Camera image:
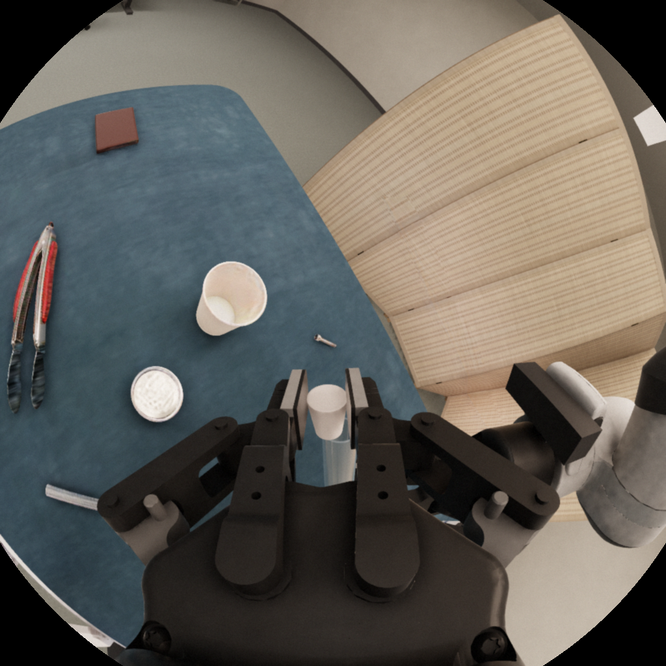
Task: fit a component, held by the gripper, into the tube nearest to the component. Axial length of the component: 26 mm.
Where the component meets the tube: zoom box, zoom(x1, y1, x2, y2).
zoom(250, 360, 350, 460)
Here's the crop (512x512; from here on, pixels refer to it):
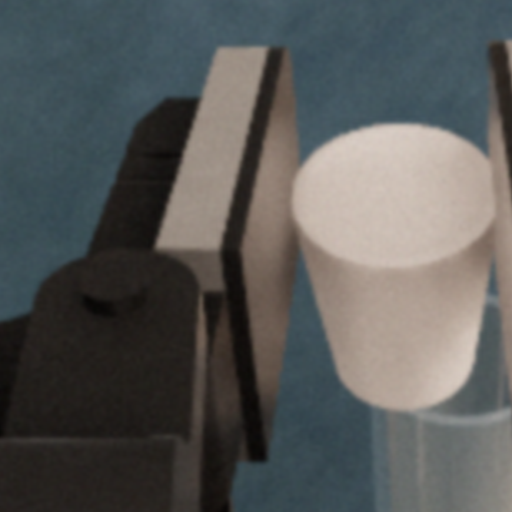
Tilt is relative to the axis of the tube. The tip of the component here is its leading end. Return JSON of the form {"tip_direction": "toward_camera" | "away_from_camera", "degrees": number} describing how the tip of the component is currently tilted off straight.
{"tip_direction": "away_from_camera", "degrees": 5}
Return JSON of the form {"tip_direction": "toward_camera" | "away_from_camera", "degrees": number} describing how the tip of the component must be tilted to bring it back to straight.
{"tip_direction": "toward_camera", "degrees": 5}
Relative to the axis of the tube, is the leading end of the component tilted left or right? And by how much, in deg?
Right, 1°
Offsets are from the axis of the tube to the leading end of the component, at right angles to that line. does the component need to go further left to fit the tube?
no
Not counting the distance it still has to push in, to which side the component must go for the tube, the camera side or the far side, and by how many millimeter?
To the far side, 2.0 mm.
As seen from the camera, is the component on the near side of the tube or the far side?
near
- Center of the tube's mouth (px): (462, 352)
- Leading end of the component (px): (404, 360)
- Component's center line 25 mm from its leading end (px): (396, 198)
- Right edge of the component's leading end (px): (474, 359)
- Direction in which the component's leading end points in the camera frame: [0.02, 0.87, 0.50]
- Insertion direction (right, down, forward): [0.00, 0.91, 0.42]
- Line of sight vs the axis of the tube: 45°
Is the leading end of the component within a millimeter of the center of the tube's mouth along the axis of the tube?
Yes
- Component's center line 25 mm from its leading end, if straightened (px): (401, 183)
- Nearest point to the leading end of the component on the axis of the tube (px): (462, 347)
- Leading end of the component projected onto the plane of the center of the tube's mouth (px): (404, 364)
